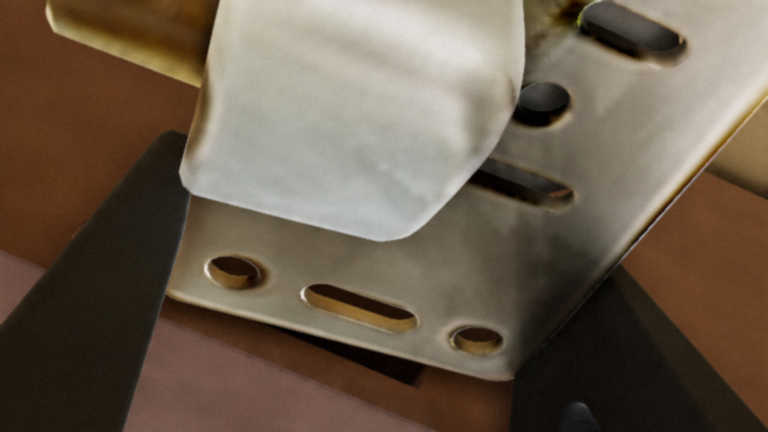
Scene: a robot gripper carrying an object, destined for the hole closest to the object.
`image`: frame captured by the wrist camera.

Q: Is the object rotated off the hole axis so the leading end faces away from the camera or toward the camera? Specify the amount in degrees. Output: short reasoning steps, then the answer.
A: If it were straight, the object would be seen about 37° from end-on
It's seen about 35° from end-on
Its back end leans 37 - 35 = 2° toward the camera, so its leading end points away from the camera
=> Away, 2°
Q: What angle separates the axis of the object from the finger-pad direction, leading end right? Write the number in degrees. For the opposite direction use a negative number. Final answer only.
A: 1
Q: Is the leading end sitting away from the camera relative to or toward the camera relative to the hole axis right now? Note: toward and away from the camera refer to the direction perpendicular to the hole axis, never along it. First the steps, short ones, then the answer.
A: Leading end at (332, 337), hole at (253, 304)
Gap along the axis ≈ 3.9 mm
Pushed straight in, it lands at (321, 356)
Its miss has a component of 16.1 px toward the camera
Scale that way ≈ 7.57 px/mm
Offset = 16.1 / 7.57 = 2.1 mm
=> Toward
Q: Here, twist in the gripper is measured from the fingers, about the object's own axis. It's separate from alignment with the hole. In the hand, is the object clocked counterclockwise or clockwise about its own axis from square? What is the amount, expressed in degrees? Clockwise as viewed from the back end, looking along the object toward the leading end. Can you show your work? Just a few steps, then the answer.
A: Across its leading end, its midline runs from (162, 290) to (490, 380)
Square in the fingers, that would run from (160, 299) to (490, 372)
So it's rolled about 3° clockwise
=> Clockwise, 3°
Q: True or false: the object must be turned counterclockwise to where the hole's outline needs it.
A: False
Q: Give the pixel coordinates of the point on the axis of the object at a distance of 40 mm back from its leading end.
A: (497, 62)
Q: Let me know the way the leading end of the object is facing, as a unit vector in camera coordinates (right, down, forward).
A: [-0.34, 0.59, 0.73]
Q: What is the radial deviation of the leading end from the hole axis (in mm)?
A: 9.3 mm
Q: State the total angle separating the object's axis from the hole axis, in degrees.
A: 2°
